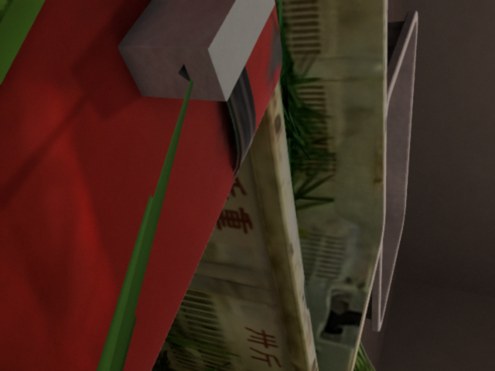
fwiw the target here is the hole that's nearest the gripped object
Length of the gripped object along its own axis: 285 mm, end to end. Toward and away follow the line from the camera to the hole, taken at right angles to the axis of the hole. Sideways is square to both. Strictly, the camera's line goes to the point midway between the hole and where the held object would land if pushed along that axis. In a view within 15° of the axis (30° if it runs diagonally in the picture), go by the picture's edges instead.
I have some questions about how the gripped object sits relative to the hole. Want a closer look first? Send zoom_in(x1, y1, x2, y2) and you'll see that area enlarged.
zoom_in(100, 60, 230, 190)
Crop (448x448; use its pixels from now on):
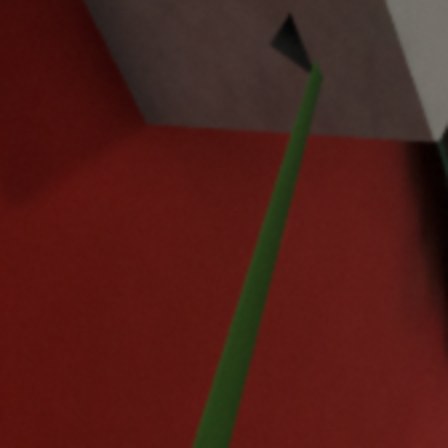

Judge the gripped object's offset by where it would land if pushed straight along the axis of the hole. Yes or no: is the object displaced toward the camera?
Yes

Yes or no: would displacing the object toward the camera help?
No

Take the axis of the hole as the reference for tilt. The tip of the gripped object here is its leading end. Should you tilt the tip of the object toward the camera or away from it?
toward

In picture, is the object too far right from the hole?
Yes

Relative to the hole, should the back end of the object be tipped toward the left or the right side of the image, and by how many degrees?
Toward the left side, 9 degrees

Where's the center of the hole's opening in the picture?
(286, 45)

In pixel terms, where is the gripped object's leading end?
(316, 67)

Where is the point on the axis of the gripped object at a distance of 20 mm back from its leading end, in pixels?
(260, 257)

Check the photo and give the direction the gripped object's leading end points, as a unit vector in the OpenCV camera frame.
[0.12, -0.78, 0.61]

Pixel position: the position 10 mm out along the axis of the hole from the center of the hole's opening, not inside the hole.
(235, 133)

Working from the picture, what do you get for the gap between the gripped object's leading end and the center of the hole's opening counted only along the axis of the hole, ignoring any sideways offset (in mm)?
3.5

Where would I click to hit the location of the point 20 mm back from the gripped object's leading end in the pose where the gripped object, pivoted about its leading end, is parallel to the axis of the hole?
(208, 259)

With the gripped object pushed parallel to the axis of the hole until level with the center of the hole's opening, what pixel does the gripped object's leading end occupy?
(333, 37)
